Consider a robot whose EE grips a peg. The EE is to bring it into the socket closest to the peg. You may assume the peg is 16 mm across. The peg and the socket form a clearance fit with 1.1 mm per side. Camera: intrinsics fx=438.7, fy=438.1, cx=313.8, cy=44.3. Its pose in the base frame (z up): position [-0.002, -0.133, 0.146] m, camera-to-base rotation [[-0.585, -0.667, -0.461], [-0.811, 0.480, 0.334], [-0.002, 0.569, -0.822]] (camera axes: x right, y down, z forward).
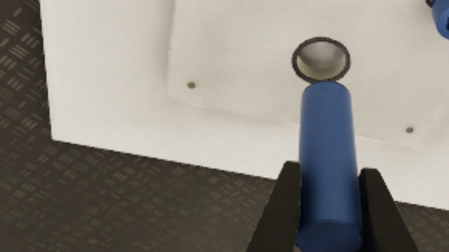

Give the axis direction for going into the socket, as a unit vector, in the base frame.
[0.00, 0.00, -1.00]
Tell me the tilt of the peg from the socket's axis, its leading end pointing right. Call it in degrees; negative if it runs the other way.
0
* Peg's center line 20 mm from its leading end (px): [327, 146]
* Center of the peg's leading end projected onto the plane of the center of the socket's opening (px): [324, 53]
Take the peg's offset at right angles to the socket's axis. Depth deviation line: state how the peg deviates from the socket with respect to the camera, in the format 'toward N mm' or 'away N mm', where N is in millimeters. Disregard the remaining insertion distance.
toward 3.7 mm
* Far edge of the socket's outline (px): [321, 81]
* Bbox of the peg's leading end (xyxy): [301, 79, 351, 116]
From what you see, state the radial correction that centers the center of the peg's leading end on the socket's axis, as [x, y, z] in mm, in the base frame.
[-2.3, 3.2, 0.0]
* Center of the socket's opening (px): [321, 62]
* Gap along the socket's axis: 24.3 mm
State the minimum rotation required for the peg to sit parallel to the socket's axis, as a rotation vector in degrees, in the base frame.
[0, 0, 0]
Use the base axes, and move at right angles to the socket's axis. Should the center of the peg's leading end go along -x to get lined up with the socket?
Yes
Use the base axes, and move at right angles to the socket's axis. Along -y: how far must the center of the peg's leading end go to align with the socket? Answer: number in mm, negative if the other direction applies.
-3.2
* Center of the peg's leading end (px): [326, 98]
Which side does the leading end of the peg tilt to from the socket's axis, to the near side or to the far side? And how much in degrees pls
0°
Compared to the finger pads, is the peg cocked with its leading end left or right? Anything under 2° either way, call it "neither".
neither
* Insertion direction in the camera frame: [0.00, -0.57, 0.82]
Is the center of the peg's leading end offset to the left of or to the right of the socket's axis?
Right
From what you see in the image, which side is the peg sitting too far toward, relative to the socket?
The right
